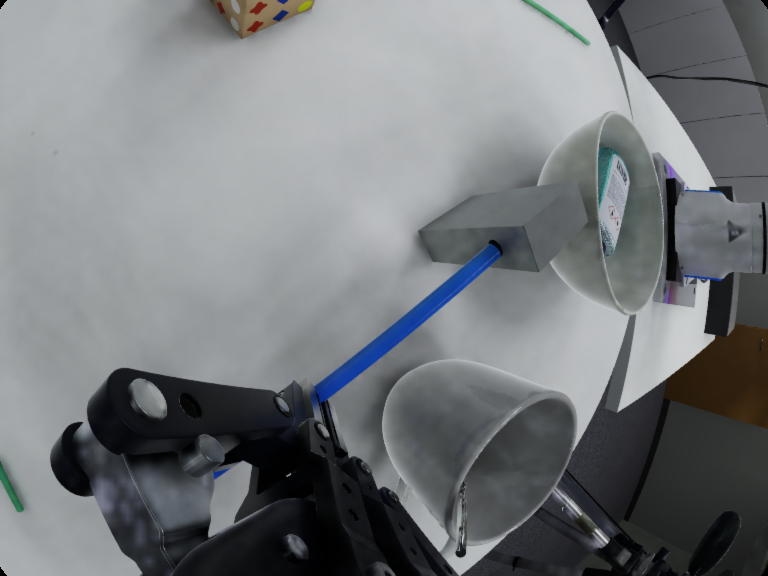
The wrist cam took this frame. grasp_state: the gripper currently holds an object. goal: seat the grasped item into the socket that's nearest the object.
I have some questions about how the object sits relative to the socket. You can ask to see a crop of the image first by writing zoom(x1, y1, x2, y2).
zoom(430, 200, 530, 300)
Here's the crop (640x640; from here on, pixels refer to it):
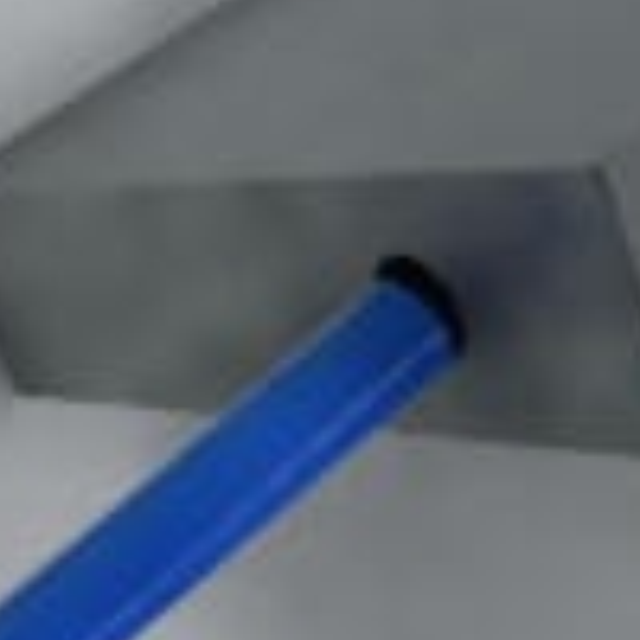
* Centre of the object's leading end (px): (415, 323)
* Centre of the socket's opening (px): (420, 311)
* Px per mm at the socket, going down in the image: 13.3
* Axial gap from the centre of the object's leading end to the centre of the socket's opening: 2 mm
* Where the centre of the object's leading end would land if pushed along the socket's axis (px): (435, 307)
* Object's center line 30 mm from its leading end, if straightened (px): (135, 547)
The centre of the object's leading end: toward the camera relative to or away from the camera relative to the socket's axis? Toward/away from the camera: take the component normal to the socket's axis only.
Toward
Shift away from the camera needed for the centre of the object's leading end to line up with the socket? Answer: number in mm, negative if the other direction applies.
+2
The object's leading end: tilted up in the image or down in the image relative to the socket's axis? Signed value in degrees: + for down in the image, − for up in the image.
-1.3
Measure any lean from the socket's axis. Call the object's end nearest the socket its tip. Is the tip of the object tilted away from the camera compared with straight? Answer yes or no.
no
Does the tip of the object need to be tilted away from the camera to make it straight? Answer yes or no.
yes
